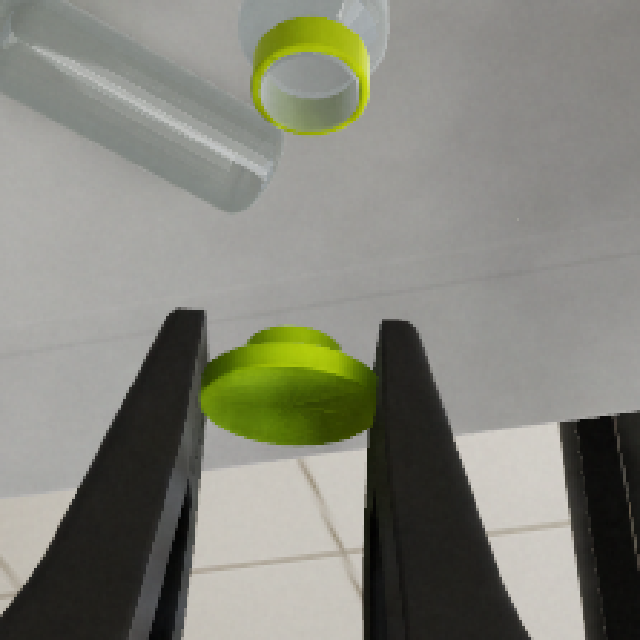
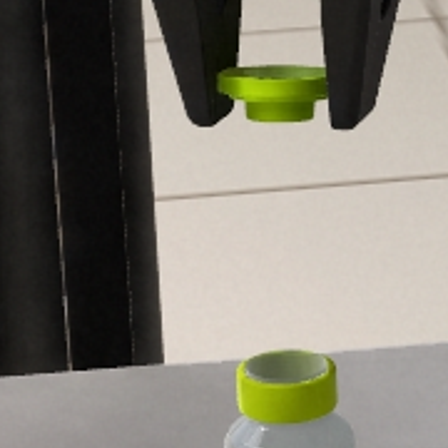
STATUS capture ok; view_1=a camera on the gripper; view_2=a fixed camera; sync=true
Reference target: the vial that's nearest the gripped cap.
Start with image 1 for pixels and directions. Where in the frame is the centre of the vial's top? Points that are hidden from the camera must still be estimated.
[309, 93]

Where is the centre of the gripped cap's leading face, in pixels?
[293, 348]

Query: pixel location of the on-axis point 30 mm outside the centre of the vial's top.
[297, 284]

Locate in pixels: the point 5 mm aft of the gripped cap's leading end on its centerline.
[290, 394]

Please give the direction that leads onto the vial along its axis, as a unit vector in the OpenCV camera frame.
[0.03, -0.67, 0.74]

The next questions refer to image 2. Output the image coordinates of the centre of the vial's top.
[286, 367]

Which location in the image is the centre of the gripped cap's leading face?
[280, 118]

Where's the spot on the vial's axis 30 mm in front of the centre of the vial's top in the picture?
[277, 165]

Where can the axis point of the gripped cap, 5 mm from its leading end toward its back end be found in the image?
[279, 82]

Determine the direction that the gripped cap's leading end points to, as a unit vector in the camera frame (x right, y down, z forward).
[0.00, 0.98, 0.21]

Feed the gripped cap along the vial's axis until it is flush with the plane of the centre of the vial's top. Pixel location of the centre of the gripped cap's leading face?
[290, 359]

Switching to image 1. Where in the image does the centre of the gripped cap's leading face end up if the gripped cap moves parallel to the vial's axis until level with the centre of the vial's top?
[308, 110]

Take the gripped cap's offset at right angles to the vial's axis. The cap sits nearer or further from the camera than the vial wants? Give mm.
Further, 2.8 mm.

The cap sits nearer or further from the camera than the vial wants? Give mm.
Further, 2.8 mm.

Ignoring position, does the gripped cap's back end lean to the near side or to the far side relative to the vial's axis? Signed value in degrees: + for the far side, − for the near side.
+11.1

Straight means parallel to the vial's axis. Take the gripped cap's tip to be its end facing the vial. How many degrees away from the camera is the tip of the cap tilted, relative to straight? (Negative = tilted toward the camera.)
-11.1°

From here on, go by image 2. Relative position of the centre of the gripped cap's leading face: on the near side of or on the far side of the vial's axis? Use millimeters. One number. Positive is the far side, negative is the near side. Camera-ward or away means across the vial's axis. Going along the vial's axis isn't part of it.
+2.7

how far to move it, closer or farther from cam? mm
closer, 2.7 mm
